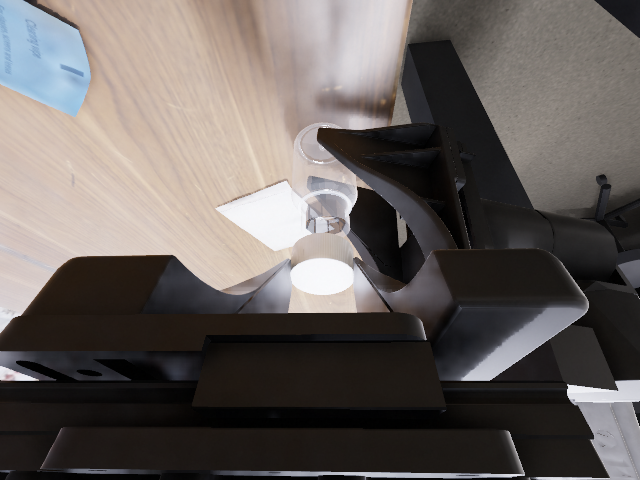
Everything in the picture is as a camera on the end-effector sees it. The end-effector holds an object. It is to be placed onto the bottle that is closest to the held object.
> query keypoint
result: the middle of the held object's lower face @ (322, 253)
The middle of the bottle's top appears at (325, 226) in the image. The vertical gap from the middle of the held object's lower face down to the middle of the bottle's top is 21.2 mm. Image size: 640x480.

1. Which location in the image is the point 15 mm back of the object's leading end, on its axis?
(322, 274)

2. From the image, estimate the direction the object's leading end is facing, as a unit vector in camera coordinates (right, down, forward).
[0.01, -0.75, 0.66]

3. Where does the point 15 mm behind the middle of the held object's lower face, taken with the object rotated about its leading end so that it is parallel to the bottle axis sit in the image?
(322, 276)

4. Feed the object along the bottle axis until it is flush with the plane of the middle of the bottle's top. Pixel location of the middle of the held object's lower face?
(321, 223)

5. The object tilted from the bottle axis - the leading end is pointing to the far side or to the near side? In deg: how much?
Far side, 11°

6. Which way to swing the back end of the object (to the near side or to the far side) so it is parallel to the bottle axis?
Far side
